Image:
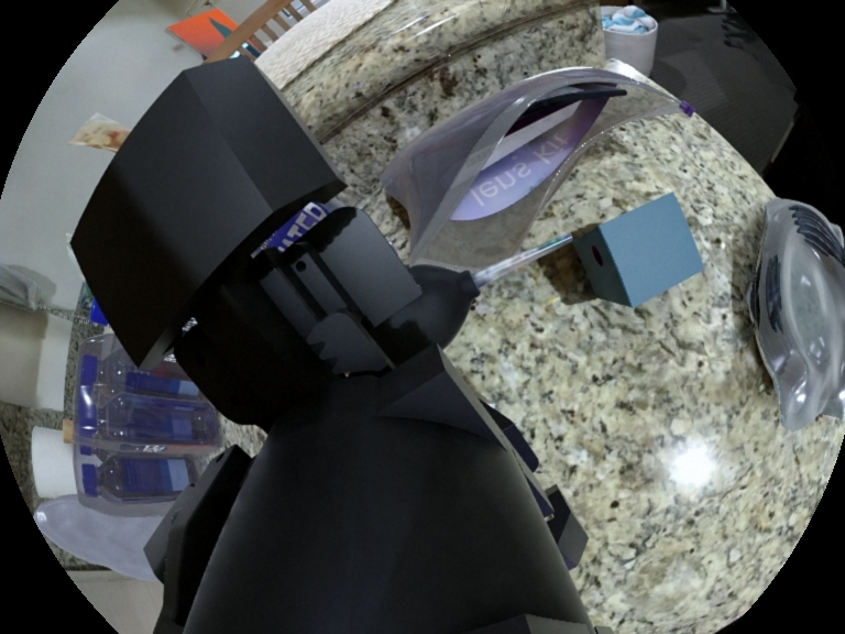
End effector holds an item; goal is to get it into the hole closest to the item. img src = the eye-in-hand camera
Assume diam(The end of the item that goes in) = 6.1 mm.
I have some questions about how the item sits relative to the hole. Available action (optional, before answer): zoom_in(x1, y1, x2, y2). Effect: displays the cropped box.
zoom_in(510, 170, 640, 300)
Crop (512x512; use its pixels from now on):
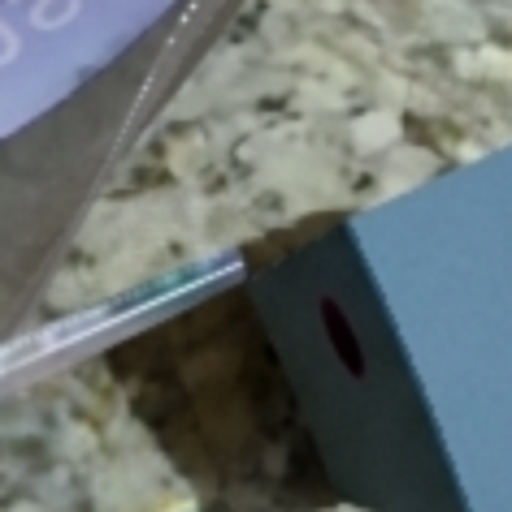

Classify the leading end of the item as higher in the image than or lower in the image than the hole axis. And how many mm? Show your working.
Leading end at (244, 259), hole at (342, 337)
Gap along the axis ≈ 6.3 mm
Pushed straight in, it lands at (286, 240)
Its miss has a component of 111.8 px toward the top of the picture
Scale that way ≈ 8.06 px/mm
Offset = 111.8 / 8.06 = 13.9 mm
Answer: higher, 13.9 mm

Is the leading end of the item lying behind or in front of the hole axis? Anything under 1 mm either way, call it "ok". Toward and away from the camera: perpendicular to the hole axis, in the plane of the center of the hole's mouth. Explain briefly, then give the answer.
Leading end at (244, 259), hole at (342, 337)
Gap along the axis ≈ 6.3 mm
Pushed straight in, it lands at (286, 240)
Its miss has a component of 9.7 px away from the viewer
Scale that way ≈ 2.13 px/mm
Offset = 9.7 / 2.13 = 4.6 mm
Answer: behind
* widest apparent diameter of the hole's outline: 87 px
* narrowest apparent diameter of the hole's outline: 23 px
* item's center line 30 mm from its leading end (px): (38, 357)
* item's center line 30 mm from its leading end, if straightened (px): (37, 356)
